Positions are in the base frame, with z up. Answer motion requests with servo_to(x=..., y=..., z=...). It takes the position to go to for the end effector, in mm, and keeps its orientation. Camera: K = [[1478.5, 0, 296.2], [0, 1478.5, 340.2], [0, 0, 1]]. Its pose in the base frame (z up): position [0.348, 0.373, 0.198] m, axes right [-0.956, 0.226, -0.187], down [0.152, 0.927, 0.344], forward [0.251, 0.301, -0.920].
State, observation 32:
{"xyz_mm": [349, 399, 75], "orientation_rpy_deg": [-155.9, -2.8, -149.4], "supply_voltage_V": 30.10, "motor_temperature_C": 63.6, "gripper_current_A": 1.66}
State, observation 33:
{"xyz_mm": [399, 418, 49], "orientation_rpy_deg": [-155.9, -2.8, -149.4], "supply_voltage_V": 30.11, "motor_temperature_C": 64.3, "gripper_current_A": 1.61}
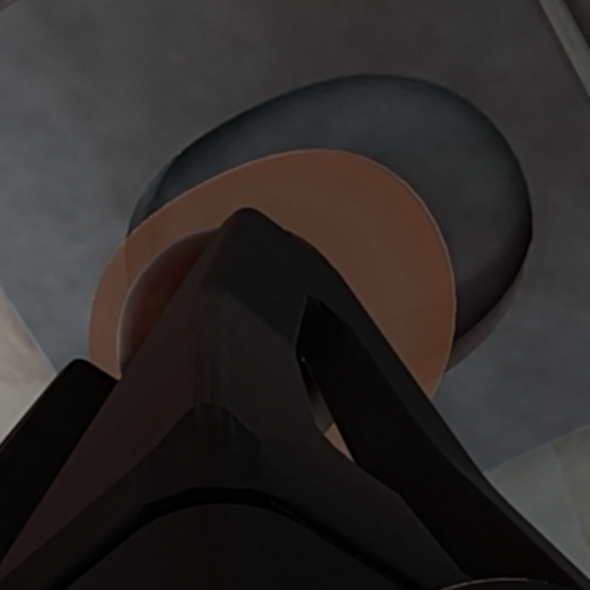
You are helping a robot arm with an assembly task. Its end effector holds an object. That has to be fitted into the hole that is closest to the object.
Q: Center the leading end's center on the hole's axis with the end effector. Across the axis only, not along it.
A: servo_to(x=392, y=413, z=49)
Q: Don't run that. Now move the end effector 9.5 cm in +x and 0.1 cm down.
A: servo_to(x=494, y=418, z=48)
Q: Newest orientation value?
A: [-155.9, -2.8, -149.4]
